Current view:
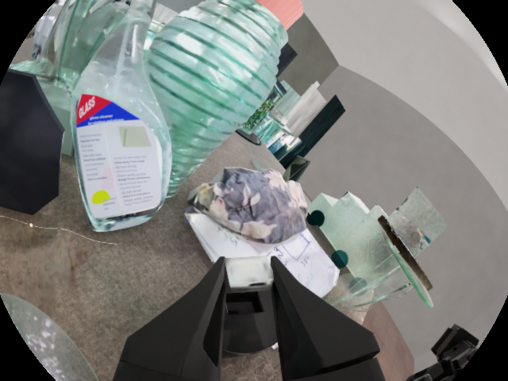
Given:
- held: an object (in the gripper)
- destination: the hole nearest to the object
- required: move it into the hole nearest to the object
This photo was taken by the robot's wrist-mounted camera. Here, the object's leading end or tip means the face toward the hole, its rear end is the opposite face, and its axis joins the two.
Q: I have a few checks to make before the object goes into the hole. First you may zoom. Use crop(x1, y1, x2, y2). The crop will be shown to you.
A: crop(190, 210, 300, 320)
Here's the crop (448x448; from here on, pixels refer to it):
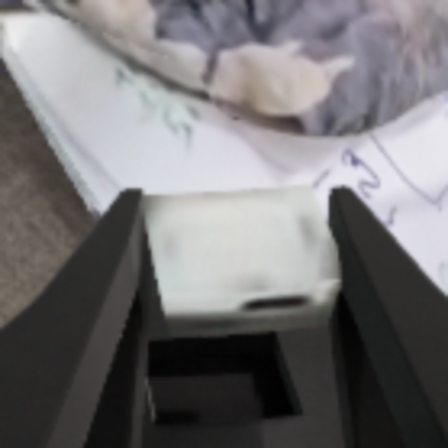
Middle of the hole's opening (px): [218, 378]
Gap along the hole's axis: 28.8 mm
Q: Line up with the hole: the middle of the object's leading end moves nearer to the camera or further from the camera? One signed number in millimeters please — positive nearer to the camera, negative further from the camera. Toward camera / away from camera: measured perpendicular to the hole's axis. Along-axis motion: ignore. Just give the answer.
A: 5.4
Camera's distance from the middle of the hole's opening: 14.7 cm
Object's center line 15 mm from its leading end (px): [241, 244]
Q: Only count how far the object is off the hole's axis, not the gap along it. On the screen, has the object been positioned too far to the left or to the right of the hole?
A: It has been positioned too far to the right.
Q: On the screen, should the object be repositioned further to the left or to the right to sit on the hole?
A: It should be repositioned further to the left.
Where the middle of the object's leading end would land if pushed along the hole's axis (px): [240, 351]
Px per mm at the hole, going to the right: 5.5
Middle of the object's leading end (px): [240, 287]
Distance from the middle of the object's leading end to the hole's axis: 6.8 mm
